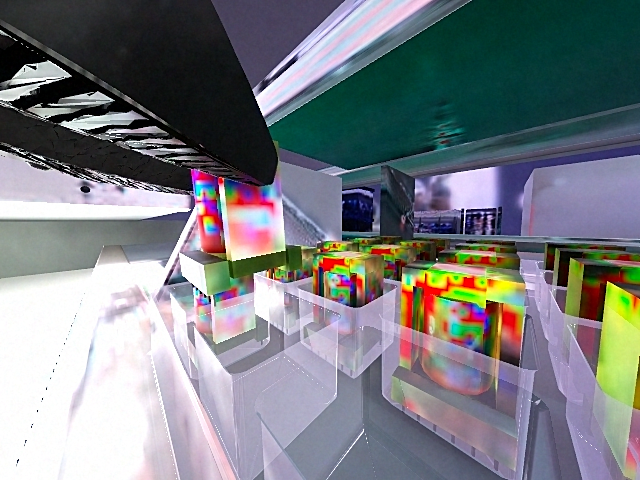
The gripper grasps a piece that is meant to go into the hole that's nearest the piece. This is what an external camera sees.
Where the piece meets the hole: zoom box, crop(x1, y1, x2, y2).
crop(110, 100, 410, 400)
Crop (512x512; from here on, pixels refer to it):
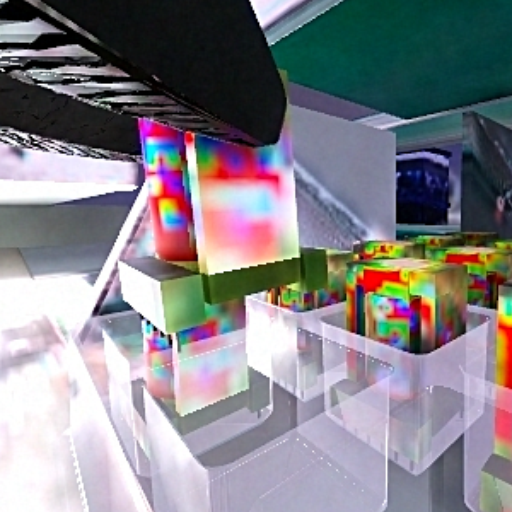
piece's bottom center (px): (229, 313)
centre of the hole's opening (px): (267, 370)
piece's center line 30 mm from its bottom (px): (216, 185)
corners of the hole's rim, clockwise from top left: (134, 371), (292, 325), (400, 368), (208, 474)
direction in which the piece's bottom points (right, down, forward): [0.04, 0.99, 0.13]
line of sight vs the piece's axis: 72°
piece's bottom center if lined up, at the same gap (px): (265, 324)
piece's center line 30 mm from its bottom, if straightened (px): (224, 185)
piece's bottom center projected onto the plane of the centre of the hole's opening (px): (231, 354)
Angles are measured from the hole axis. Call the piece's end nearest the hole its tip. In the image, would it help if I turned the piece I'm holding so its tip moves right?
No
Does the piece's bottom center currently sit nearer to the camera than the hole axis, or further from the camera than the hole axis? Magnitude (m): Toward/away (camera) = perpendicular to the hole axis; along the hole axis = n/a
further, 0.0112 m
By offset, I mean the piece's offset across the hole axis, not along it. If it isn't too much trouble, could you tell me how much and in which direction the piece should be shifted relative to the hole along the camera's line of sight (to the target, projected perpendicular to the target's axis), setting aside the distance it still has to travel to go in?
11.2 mm toward the camera
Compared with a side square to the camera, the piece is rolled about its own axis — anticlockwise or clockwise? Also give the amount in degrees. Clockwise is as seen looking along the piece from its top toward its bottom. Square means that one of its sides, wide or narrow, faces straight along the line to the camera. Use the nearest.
anticlockwise, 23°
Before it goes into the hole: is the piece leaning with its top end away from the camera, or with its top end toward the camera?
toward
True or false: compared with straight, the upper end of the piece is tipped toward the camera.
True
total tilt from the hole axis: 4°
